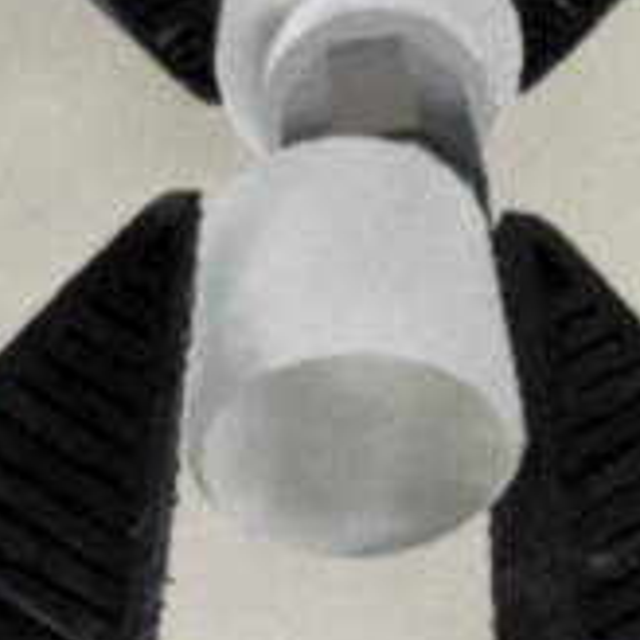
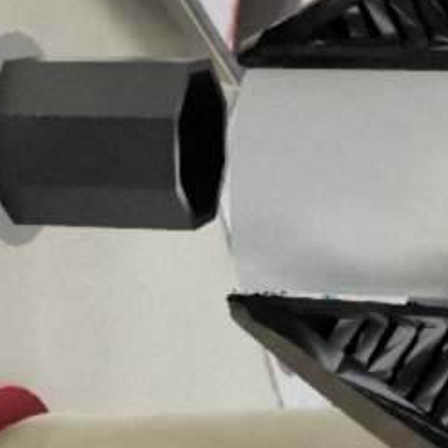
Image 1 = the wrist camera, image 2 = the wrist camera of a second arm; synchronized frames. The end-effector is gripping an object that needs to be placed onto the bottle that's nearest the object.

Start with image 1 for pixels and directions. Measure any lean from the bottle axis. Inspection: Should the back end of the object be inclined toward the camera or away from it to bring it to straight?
The back end should be inclined 6° toward the camera.

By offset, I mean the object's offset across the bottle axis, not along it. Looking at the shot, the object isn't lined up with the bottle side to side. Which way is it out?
Left
